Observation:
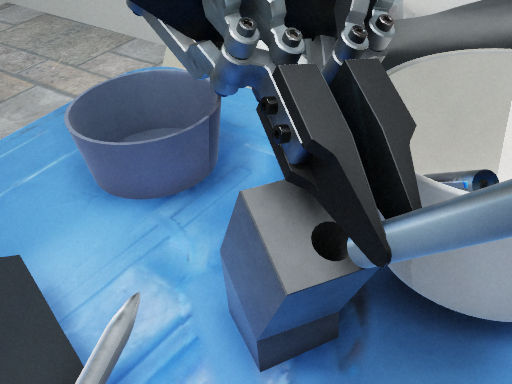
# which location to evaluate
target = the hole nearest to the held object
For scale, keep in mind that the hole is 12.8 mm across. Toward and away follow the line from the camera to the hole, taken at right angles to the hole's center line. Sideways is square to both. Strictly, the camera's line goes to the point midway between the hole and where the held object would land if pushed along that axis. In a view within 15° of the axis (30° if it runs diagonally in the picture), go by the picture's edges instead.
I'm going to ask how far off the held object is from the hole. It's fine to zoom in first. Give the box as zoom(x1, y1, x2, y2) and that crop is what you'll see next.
zoom(280, 120, 500, 340)
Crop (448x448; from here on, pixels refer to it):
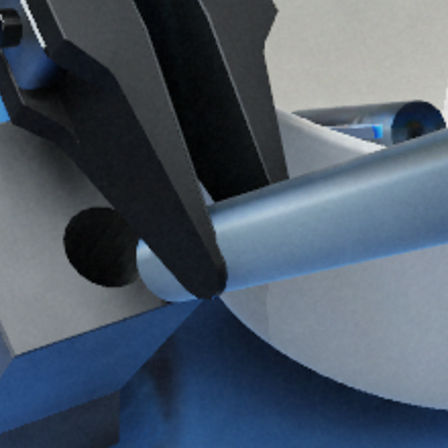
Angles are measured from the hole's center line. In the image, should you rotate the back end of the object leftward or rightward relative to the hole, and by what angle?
Leftward, 19°
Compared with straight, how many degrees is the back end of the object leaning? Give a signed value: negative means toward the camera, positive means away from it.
-5°
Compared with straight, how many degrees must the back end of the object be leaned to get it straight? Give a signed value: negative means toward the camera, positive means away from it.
+5°
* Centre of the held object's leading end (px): (172, 260)
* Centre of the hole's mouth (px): (106, 246)
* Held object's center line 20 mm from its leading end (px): (259, 236)
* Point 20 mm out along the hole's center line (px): (153, 179)
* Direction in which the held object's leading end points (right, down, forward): [-0.39, 0.23, 0.89]
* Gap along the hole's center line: 3.7 mm
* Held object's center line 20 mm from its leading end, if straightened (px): (227, 193)
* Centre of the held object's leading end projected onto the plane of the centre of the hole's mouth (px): (163, 271)
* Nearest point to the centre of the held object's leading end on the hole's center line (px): (114, 235)
